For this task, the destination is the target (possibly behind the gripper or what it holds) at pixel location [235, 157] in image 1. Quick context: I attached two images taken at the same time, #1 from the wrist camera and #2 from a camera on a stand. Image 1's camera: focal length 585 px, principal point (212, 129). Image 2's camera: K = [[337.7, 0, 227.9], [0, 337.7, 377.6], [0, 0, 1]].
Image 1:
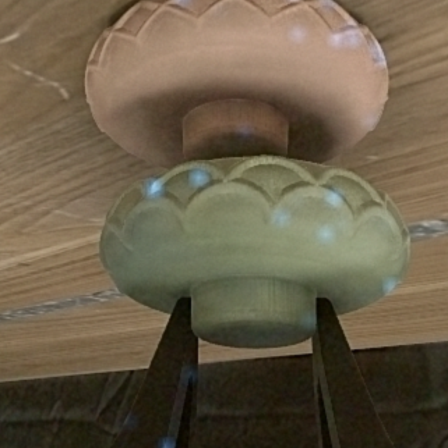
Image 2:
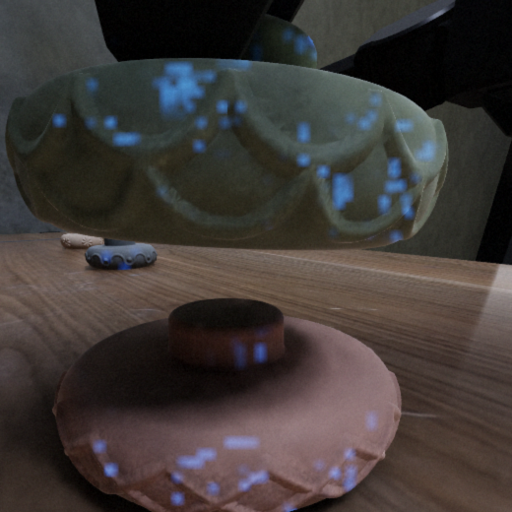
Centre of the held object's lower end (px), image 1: (251, 218)
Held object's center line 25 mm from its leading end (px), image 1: (253, 329)
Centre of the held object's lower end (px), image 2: (226, 232)
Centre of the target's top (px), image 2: (225, 310)
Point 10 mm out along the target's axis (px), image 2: (225, 263)
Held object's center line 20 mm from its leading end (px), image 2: (231, 99)
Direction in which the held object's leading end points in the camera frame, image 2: [-0.04, 0.89, 0.45]
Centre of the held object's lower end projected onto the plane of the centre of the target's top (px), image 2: (227, 315)
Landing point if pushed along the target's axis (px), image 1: (251, 156)
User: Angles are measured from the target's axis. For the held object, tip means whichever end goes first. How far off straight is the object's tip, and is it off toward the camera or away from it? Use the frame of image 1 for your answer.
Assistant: 3°, away from the camera
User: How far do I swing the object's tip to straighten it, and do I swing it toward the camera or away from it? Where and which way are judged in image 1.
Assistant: 3°, toward the camera
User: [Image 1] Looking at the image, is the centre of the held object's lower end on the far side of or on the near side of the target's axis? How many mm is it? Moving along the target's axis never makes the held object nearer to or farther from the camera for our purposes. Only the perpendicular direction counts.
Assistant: Near side, 1 mm
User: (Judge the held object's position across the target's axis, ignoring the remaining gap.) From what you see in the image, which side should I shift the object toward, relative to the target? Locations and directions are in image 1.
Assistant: The left
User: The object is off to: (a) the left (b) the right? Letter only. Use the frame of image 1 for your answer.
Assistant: b
